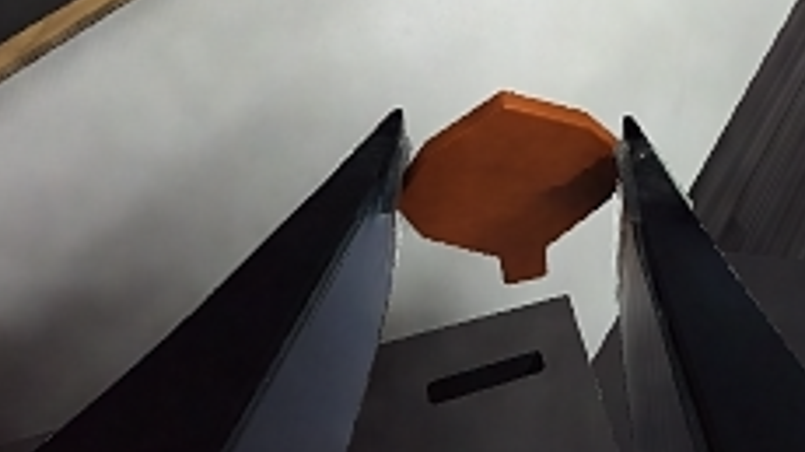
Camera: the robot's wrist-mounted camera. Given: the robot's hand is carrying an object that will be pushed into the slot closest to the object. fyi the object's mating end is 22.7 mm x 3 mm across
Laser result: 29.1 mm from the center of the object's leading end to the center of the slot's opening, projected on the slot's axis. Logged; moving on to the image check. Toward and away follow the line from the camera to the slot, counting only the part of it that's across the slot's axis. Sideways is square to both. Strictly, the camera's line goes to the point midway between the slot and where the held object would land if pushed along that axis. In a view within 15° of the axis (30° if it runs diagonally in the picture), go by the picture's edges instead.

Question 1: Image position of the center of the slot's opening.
[487, 376]

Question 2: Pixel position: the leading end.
[525, 272]

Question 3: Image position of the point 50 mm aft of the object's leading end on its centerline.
[506, 130]

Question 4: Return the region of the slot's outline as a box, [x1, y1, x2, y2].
[425, 349, 545, 406]

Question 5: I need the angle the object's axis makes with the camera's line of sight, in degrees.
19 degrees

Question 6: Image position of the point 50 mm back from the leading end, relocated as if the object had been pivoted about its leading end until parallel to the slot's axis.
[595, 96]

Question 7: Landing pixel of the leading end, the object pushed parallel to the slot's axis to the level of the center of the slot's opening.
[496, 343]

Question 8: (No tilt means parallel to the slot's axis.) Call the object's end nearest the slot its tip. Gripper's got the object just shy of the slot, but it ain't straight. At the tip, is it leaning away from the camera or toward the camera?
Away

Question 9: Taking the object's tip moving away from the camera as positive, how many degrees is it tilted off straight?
12°

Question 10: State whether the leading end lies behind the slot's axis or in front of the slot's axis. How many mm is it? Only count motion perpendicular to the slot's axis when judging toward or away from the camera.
behind, 6.2 mm

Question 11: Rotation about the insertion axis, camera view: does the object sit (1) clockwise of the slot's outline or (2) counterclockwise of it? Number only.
1

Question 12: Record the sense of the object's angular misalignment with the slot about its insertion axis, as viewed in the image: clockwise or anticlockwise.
clockwise

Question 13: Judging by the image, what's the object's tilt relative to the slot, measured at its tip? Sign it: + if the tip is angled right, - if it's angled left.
10°

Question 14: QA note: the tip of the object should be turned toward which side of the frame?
Left

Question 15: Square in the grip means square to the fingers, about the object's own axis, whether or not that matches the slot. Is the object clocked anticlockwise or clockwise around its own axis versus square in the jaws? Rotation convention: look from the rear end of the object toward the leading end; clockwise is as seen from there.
anticlockwise
